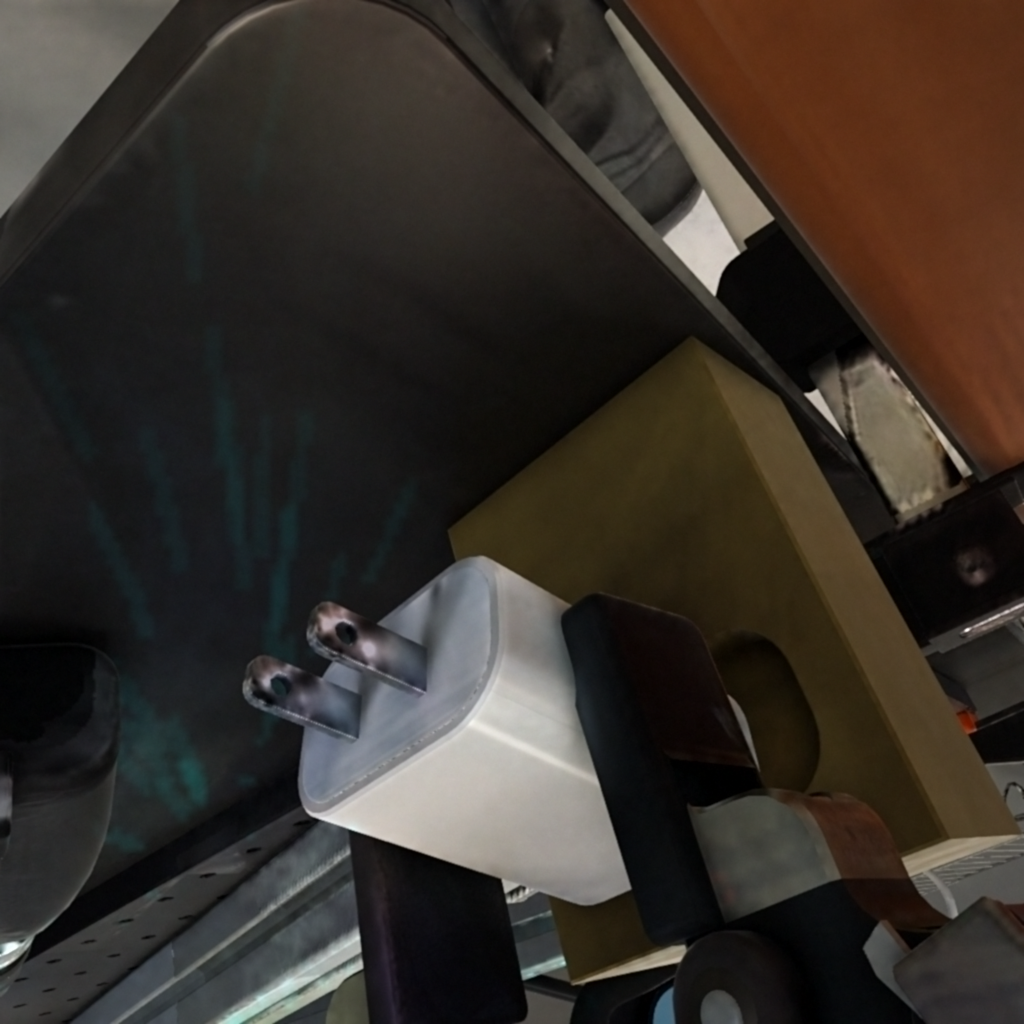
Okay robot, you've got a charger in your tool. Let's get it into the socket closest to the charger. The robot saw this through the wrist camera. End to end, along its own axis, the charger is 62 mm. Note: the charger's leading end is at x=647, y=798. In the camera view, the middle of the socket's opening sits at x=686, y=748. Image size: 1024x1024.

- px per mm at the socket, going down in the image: 6.5
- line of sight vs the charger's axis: 44 deg
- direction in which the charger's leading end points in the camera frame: [0.73, 0.45, 0.51]
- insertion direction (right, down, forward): [0.67, 0.23, 0.70]
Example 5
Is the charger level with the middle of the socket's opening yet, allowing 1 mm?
no
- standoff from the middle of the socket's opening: 11.7 mm
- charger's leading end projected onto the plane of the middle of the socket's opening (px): x=690, y=799
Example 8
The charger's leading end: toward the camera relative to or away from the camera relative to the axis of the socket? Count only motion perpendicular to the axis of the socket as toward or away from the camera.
toward
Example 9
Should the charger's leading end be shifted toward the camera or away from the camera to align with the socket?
away
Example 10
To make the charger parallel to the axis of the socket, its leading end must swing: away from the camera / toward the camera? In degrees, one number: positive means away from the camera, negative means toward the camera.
8
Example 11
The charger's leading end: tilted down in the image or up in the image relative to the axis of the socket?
down
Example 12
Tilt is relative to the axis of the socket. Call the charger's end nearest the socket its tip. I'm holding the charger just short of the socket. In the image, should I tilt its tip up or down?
Up
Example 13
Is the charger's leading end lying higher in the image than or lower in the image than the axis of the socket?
lower
